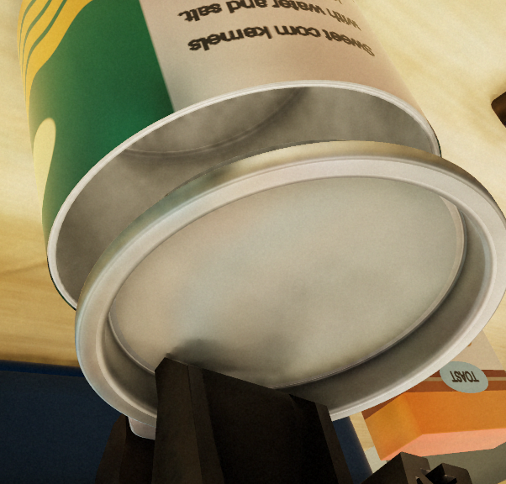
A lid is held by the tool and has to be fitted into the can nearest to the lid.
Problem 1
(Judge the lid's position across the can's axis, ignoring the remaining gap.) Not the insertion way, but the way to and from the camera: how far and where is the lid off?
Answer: 4.2 mm too far from the camera
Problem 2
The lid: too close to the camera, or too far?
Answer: Too far
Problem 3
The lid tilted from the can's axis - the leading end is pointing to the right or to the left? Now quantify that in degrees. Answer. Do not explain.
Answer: 3° right
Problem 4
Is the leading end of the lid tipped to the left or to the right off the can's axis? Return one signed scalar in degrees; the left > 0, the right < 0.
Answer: -3
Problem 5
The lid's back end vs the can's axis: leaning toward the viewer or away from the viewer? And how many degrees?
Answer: 9° toward
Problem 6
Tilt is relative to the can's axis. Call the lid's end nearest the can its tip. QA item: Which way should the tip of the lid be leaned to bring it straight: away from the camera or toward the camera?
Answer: The tip should be leaned 9° toward the camera.
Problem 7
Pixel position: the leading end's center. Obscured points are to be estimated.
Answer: (288, 283)
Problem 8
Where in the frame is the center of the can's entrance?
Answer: (253, 236)
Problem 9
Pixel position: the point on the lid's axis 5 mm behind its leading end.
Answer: (295, 308)
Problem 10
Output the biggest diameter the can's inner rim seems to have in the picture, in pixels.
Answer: 391
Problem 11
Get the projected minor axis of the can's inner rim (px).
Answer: 221
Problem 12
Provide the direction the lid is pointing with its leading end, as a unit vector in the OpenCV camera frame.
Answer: [-0.20, -0.72, 0.67]
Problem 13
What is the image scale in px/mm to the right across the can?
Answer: 6.2
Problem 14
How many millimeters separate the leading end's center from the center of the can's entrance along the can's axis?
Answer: 8.0 mm
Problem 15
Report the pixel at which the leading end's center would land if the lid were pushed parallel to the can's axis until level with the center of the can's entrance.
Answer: (273, 244)
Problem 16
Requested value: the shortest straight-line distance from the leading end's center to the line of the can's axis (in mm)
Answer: 5.0
